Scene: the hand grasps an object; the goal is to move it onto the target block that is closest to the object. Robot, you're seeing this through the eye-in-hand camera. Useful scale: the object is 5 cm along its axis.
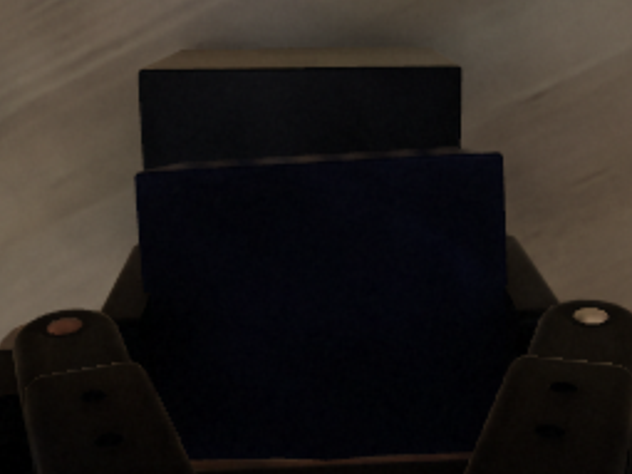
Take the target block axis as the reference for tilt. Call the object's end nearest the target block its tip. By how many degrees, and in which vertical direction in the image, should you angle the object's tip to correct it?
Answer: 8° up

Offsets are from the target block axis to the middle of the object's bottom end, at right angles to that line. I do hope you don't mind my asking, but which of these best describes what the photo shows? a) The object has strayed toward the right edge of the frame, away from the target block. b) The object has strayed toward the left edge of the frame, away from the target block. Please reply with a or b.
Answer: a

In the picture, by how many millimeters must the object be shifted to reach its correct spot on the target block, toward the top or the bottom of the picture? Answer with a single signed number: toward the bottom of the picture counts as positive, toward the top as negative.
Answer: -5.0 mm

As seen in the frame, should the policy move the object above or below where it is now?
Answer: Above

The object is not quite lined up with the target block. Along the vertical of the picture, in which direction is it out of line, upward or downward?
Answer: Downward

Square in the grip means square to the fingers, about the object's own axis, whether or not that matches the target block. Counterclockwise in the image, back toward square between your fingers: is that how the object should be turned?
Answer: No

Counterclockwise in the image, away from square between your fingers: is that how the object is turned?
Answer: Yes

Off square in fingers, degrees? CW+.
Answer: -2°

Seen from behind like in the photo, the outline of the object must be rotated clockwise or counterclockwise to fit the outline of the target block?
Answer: clockwise

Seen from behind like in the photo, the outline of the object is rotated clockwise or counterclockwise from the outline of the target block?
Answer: counterclockwise
